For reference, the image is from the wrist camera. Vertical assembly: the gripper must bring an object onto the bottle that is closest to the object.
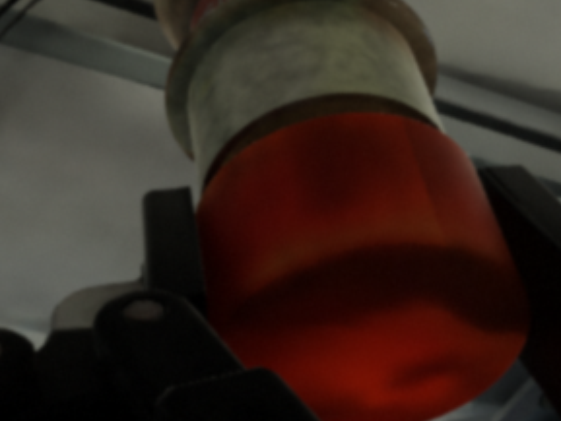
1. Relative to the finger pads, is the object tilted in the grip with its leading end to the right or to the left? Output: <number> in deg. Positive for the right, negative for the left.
-1
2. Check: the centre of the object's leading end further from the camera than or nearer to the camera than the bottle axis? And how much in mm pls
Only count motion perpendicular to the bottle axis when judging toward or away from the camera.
Further, 3.5 mm
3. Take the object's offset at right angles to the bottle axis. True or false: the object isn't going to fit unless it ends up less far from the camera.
True
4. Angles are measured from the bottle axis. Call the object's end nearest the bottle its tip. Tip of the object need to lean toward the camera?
No
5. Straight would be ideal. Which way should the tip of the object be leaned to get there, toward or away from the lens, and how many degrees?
Away from the lens, 2°
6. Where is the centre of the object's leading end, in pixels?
(334, 218)
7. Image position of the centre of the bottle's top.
(327, 192)
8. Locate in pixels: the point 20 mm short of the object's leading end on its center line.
(363, 325)
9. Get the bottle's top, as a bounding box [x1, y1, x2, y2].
[199, 92, 455, 278]
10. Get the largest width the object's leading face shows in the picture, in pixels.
291 px
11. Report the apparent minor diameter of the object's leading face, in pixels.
191 px
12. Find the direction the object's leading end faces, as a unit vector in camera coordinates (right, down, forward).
[-0.06, -0.68, 0.73]
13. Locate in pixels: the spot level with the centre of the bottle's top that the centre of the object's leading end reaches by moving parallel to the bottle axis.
(332, 208)
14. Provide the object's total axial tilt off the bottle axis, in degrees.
2°
